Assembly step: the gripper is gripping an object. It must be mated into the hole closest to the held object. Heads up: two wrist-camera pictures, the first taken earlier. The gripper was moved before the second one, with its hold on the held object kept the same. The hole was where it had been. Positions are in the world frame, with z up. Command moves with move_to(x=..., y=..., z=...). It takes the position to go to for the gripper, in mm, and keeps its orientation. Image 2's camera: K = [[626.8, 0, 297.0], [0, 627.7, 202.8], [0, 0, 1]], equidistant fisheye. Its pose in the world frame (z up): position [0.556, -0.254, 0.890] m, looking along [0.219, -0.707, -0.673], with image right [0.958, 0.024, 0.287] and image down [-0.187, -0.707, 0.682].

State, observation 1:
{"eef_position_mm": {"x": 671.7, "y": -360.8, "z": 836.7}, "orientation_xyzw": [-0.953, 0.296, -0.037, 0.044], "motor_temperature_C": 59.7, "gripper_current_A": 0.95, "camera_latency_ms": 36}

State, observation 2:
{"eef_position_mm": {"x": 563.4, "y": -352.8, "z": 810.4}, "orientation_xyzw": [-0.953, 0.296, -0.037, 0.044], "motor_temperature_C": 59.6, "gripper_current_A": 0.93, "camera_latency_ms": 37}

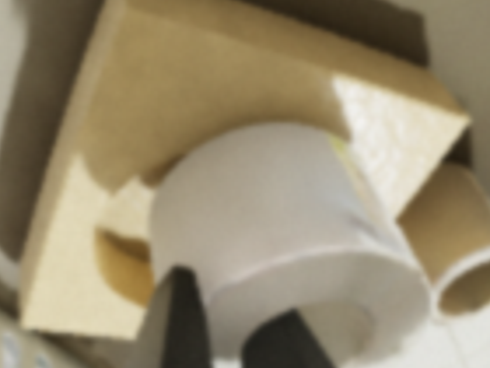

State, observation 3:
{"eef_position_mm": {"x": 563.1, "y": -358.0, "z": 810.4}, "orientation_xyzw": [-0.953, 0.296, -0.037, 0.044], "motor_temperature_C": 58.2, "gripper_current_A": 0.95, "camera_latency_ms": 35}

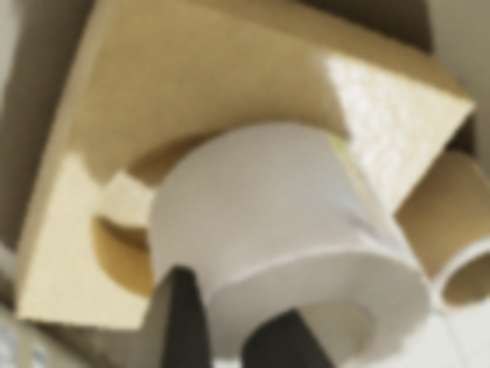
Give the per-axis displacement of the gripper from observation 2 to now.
{"x": -0.3, "y": -5.2, "z": 0.0}
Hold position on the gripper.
move_to(x=563.1, y=-358.0, z=810.4)
